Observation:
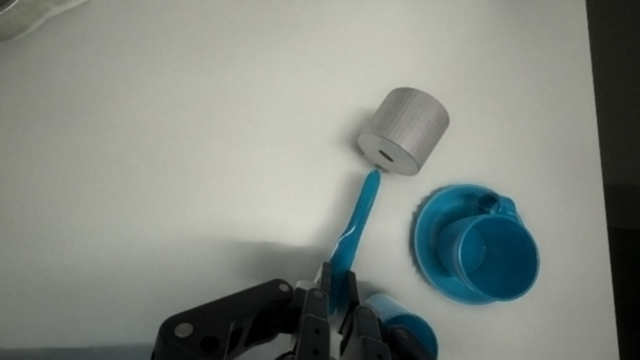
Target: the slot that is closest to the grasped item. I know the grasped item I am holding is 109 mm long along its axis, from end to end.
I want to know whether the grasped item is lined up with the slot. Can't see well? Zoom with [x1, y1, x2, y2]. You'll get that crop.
[310, 120, 420, 230]
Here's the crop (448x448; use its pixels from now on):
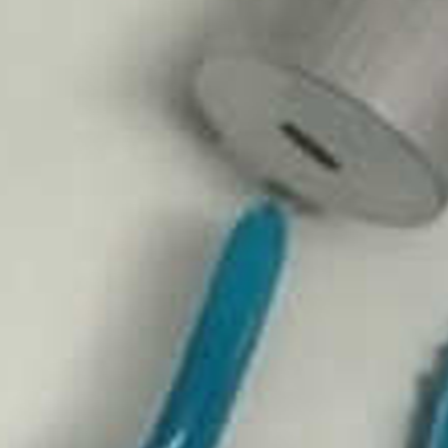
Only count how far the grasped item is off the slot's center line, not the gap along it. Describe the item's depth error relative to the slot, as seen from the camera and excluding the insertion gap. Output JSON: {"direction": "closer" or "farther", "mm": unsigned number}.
{"direction": "farther", "mm": 4}
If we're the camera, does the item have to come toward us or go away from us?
toward us
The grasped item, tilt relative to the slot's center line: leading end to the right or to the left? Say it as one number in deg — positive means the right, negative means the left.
-13
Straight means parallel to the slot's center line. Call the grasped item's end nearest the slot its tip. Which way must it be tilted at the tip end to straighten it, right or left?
right
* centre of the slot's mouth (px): [309, 147]
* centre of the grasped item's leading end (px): [272, 205]
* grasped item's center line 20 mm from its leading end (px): [235, 303]
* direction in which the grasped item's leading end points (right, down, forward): [0.38, -0.91, 0.18]
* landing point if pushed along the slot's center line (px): [307, 154]
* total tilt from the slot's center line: 13 deg
